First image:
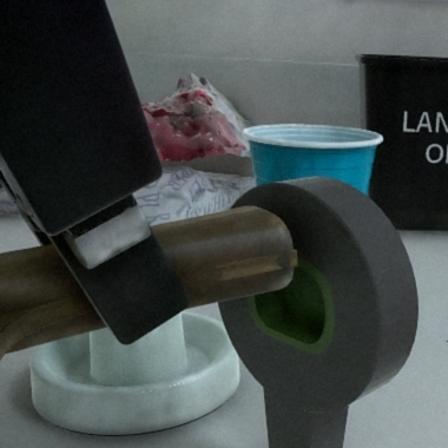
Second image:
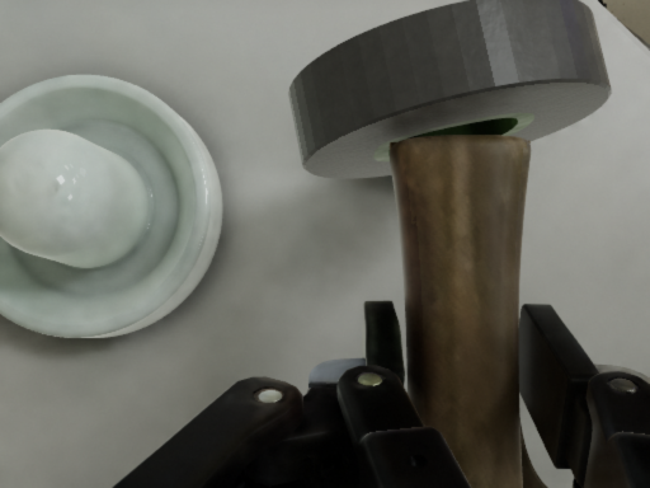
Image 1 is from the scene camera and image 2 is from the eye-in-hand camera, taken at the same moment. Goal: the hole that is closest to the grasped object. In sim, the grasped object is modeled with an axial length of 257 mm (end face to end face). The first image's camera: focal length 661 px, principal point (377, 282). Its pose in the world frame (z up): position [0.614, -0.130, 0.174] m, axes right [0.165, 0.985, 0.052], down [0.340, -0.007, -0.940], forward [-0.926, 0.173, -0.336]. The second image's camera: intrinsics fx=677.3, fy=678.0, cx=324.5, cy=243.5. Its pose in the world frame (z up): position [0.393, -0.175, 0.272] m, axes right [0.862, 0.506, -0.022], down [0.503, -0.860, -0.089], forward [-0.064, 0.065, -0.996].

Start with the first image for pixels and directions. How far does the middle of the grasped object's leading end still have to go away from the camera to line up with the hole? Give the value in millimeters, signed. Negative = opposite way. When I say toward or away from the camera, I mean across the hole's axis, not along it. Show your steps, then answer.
The first image: leading end at (269, 245), hole at (287, 302)
The second image: leading end at (458, 142), hole at (451, 138)
Let g be the gap along the axis, d the offset away from the first image's camera, and s the offset downward in the first image
s ≈ -20.3 mm
In the first image it looks -0.5 mm out along the axis: 0.76 g + 0.64 d + 0.04 s = -0.5
In the second image it looks 1.4 mm across the axis (right is positive): -0.97 d + 0.23 s = 1.4
Solving: g = 5.7 mm, d = -6.3 mm
=> 6.3
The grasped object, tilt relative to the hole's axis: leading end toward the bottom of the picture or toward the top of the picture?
down
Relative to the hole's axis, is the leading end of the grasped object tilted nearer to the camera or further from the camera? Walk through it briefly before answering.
If it were straight, the grasped object would be seen about 50° from end-on
It's seen about 60° from end-on
Its back end leans 60 - 50 = 10° further from the camera, so its leading end points nearer to the camera
=> nearer
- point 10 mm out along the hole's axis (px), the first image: (266, 309)
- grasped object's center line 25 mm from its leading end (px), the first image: (201, 261)
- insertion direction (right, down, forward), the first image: [0.63, -0.23, 0.74]
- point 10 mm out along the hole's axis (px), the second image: (459, 174)
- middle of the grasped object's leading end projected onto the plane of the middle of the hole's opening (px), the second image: (453, 120)
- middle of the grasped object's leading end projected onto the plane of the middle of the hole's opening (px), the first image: (282, 242)
